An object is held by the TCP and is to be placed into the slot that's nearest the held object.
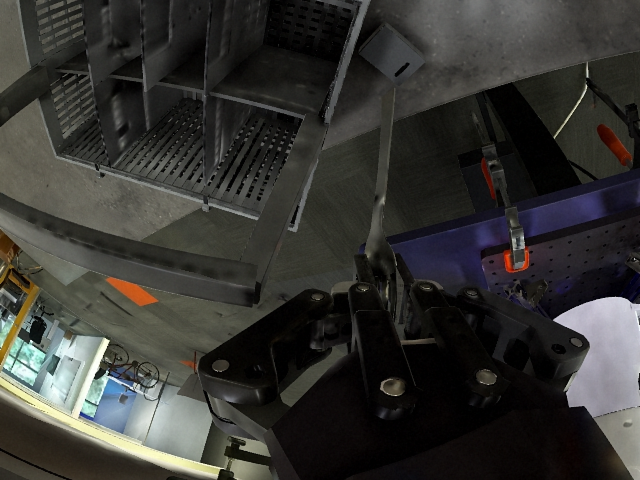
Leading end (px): (388, 92)
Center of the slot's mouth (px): (401, 69)
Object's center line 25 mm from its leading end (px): (388, 116)
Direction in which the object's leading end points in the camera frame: [0.14, -0.92, 0.37]
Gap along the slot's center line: 10.9 mm
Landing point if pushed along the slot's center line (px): (388, 87)

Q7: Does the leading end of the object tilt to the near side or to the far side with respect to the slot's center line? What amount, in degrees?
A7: 18° to the near side

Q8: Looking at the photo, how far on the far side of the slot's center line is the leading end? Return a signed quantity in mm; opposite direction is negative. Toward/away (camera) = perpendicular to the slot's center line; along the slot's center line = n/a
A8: 14.6

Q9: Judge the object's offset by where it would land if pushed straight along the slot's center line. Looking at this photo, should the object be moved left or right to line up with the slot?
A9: It should be moved right.

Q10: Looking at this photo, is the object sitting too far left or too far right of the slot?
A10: It's sitting too far left.
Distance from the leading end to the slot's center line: 17.9 mm
